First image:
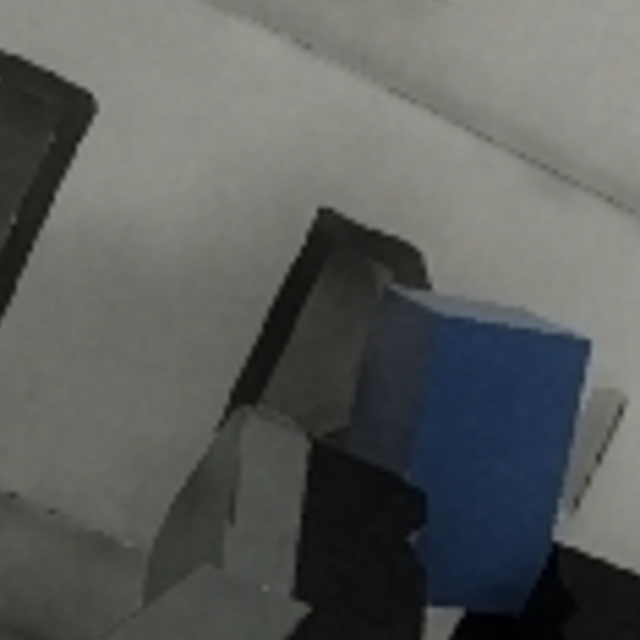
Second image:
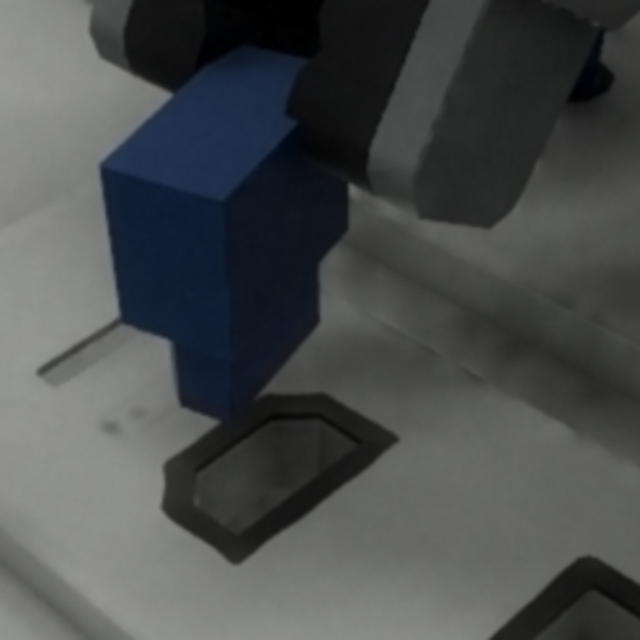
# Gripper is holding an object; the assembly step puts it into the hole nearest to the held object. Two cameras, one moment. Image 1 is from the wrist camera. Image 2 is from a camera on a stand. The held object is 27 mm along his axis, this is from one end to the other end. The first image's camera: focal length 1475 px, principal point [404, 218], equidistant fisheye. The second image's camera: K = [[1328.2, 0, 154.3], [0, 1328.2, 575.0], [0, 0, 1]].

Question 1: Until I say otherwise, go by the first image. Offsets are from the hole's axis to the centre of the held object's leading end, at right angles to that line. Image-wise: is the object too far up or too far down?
Too far down
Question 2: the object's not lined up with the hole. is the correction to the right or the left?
to the left
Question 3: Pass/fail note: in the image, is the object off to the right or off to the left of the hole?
Off to the right
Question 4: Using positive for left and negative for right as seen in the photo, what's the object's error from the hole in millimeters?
-3.2 mm
